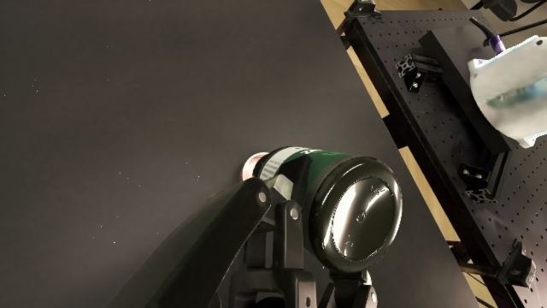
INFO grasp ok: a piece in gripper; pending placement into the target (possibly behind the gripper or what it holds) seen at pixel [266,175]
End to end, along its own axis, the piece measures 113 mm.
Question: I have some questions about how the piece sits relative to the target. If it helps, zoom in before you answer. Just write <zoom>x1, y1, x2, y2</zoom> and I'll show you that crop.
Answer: <zoom>170, 20, 410, 260</zoom>
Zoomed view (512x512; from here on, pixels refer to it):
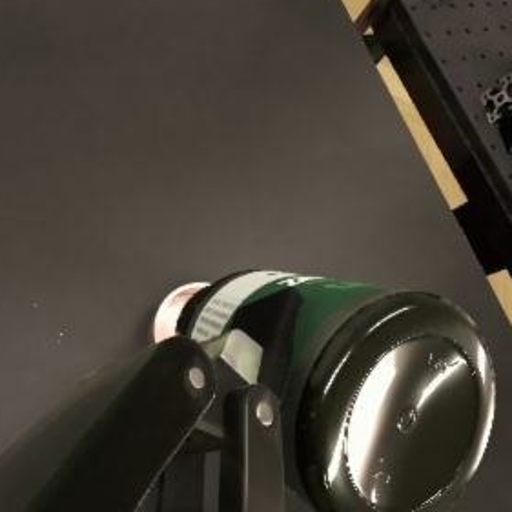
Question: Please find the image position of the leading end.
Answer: (222, 332)
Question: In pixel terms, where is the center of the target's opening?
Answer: (205, 331)
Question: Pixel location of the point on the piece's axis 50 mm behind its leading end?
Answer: (279, 358)
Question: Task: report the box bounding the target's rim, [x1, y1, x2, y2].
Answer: [158, 286, 249, 380]
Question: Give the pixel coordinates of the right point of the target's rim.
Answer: (249, 335)
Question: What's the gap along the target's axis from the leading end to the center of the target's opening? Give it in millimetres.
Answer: 18.6 mm
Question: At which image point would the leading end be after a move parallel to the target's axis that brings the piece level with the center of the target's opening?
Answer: (209, 340)
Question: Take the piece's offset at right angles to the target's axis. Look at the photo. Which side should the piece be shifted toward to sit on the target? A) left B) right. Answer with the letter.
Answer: A
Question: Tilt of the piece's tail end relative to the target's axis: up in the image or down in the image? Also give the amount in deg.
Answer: Down, 24 deg
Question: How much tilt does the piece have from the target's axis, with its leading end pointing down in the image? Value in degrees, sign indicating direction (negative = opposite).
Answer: -24
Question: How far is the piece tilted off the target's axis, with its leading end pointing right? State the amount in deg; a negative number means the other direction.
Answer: -6
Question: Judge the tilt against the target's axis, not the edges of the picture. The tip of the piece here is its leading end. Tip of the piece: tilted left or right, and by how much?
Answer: Left by 6°
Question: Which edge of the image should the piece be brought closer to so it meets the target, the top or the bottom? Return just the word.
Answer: top
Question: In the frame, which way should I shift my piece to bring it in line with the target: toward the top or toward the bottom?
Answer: top
